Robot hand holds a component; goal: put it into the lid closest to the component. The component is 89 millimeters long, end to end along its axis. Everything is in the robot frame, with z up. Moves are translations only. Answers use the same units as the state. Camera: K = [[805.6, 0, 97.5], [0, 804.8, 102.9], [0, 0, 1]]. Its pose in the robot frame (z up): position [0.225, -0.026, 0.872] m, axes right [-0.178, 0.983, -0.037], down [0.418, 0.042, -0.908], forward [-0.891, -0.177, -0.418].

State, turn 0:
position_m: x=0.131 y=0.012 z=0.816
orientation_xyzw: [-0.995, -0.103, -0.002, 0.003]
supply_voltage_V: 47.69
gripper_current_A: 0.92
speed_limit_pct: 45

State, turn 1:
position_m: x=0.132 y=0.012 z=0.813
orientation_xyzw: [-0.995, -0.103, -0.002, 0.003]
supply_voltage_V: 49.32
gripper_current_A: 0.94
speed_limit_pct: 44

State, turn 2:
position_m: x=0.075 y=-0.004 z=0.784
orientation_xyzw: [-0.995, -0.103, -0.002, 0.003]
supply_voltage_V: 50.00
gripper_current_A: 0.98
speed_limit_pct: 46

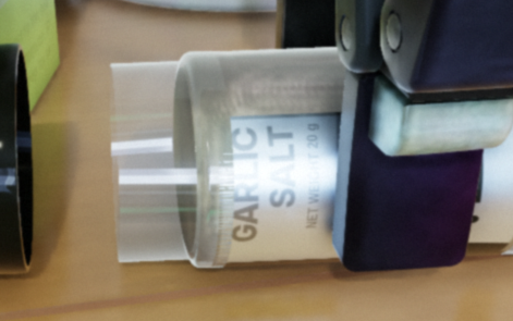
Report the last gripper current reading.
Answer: 0.98 A
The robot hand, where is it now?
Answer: x=0.075 y=-0.004 z=0.784
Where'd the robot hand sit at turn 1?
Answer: x=0.132 y=0.012 z=0.813
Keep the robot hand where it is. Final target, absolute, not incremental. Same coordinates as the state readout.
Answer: x=0.075 y=-0.004 z=0.784
